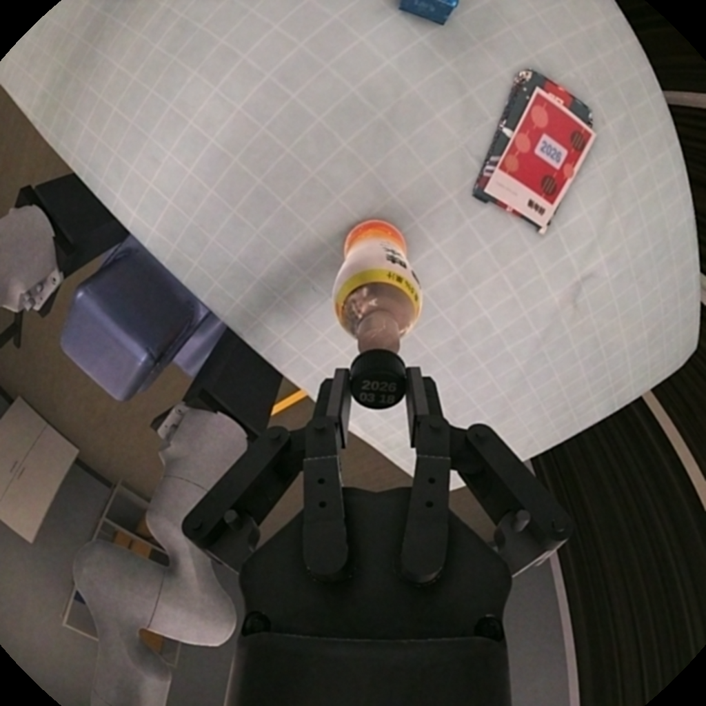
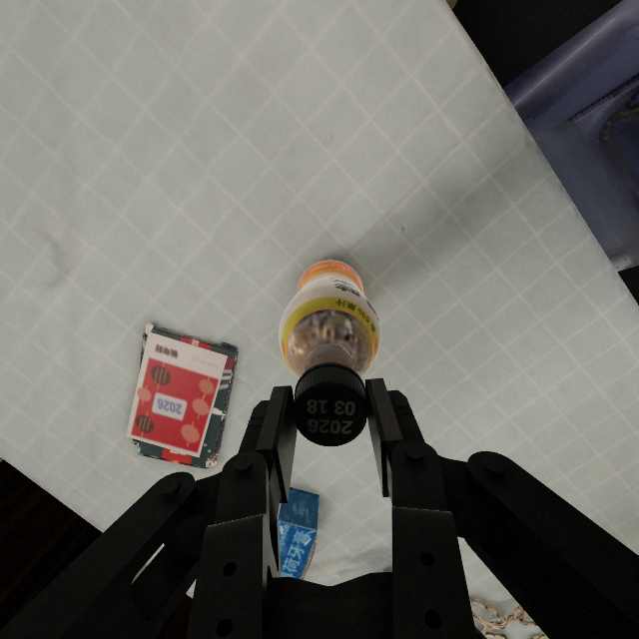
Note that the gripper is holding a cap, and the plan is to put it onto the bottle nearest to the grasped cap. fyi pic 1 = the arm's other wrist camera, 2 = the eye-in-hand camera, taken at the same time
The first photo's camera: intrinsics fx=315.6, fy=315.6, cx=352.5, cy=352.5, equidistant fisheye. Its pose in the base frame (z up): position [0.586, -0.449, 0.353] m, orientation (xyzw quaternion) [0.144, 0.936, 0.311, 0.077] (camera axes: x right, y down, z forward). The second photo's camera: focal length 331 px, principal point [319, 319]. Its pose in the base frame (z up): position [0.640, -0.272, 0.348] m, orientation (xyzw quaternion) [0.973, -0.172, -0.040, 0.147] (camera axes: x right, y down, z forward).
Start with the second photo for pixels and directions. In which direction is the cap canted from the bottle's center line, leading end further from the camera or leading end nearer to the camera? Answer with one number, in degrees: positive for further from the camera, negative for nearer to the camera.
-1
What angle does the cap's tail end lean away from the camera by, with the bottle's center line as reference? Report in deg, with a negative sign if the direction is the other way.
1
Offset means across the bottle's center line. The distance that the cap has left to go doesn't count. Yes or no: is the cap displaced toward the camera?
Yes
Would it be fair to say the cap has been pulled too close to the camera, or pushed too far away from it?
pulled
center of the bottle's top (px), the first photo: [378, 346]
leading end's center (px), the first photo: [378, 370]
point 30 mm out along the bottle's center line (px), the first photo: [379, 380]
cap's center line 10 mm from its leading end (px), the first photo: [378, 383]
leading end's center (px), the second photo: [330, 394]
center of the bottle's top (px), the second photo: [329, 380]
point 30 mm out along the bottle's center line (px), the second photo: [329, 416]
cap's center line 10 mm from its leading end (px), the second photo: [330, 407]
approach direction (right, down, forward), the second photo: [0.03, -0.30, 0.95]
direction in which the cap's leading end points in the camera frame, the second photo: [0.03, -0.31, 0.95]
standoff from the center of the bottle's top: 18 mm
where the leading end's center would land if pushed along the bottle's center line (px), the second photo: [330, 374]
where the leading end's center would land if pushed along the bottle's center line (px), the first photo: [377, 350]
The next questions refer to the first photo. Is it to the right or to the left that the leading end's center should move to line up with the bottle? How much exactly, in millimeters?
1 mm right
